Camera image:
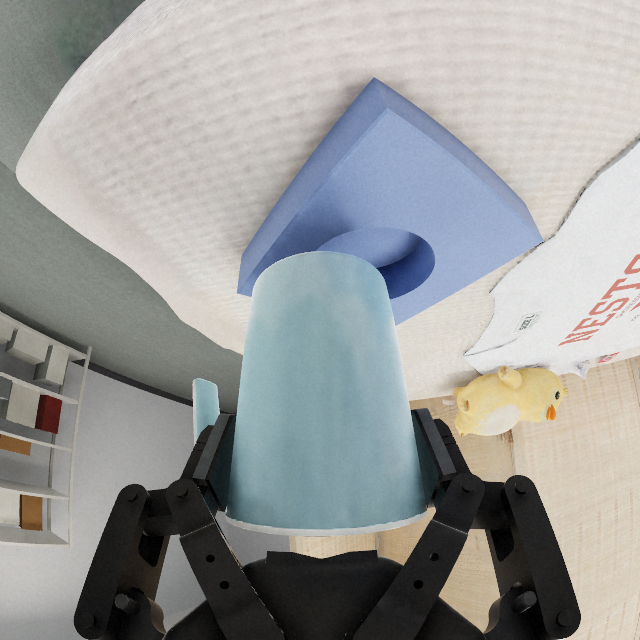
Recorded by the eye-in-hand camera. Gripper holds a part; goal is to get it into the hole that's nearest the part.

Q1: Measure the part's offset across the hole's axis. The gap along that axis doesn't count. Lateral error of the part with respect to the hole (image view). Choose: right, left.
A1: Left
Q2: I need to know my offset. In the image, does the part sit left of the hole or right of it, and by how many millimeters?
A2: Left of it, 28 mm
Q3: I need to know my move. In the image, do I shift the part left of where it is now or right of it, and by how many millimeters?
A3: Right of it, 28 mm
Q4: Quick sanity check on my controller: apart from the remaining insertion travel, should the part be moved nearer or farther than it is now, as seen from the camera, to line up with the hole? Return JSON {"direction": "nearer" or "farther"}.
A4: {"direction": "farther"}
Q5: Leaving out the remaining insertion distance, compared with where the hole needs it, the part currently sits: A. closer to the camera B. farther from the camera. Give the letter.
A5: A
